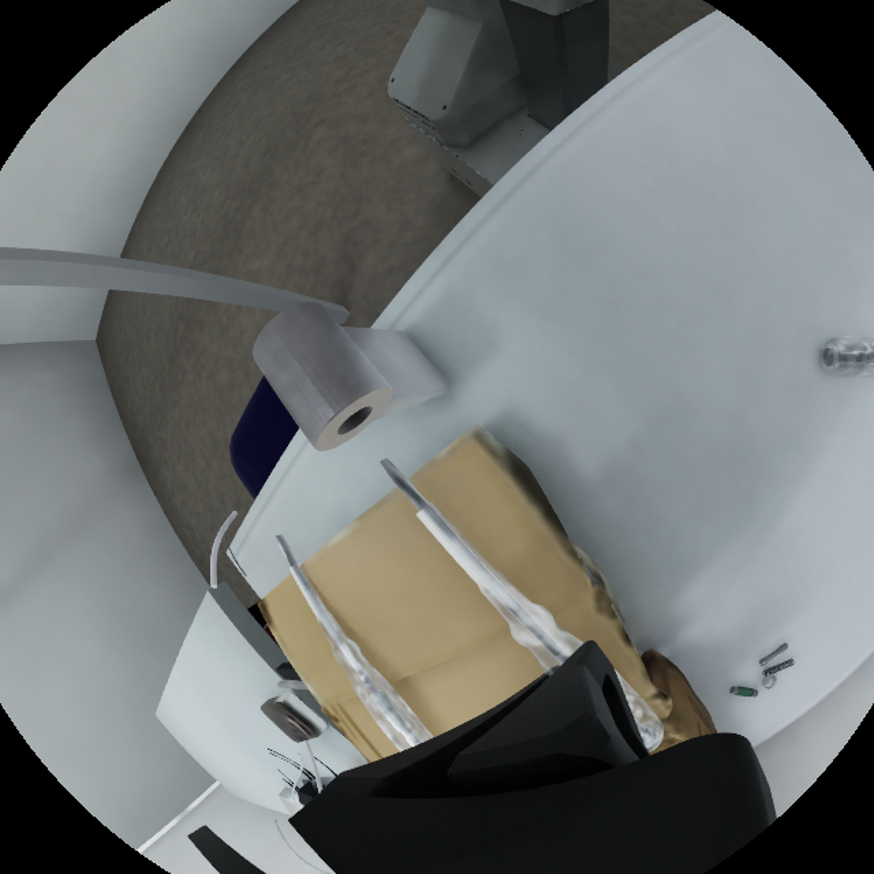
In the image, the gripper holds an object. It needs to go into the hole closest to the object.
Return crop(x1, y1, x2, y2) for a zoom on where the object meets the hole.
crop(280, 360, 490, 570)
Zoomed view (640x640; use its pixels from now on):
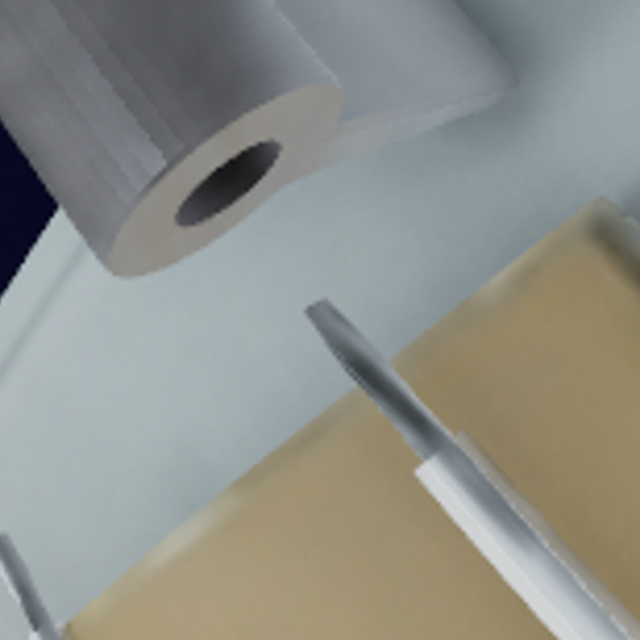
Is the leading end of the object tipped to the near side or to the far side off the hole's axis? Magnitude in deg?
Near side, 1°
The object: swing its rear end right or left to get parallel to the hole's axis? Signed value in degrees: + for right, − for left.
-1
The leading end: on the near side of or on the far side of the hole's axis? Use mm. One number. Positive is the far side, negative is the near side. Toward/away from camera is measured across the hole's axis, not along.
0
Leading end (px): (315, 304)
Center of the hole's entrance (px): (228, 184)
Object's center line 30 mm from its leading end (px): (537, 561)
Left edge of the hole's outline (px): (176, 226)
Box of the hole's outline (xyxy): [174, 140, 281, 228]
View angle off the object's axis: 82°
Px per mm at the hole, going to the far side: 3.1
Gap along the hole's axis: 14 mm
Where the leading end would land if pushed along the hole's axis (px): (224, 187)
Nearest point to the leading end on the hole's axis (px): (319, 300)
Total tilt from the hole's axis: 2°
